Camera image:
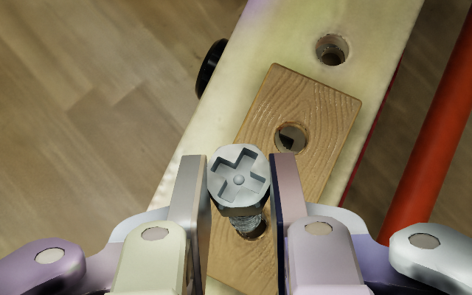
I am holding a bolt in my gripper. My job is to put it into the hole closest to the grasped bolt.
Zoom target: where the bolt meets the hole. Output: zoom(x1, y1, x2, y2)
zoom(200, 170, 300, 270)
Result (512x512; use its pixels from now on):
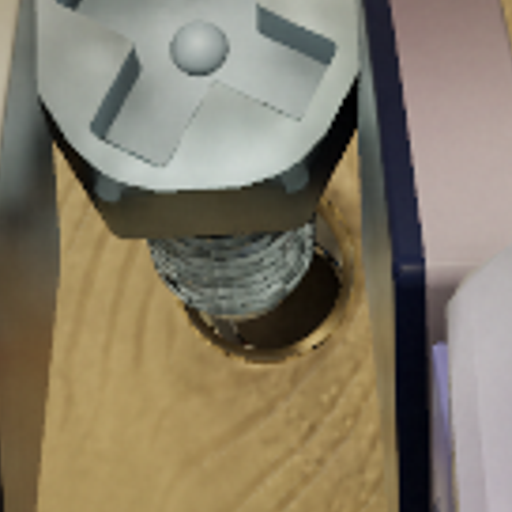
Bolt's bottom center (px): [237, 263]
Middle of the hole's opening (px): [264, 268]
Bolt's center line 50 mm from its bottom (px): [195, 27]
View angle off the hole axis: 2 degrees
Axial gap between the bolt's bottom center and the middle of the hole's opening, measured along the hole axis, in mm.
Unclear when looking along the axis: roughly 6 to 27 mm. A look from the side would help.
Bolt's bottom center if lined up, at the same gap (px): [262, 260]
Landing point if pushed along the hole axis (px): [240, 271]
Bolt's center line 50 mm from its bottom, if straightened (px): [221, 219]
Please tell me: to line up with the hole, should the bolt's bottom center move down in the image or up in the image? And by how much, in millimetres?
0 mm
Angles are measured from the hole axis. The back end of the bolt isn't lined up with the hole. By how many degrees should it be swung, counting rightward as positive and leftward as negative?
+2°
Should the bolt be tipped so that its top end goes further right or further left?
right
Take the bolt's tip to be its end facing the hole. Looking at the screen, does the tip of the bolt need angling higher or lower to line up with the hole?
Higher
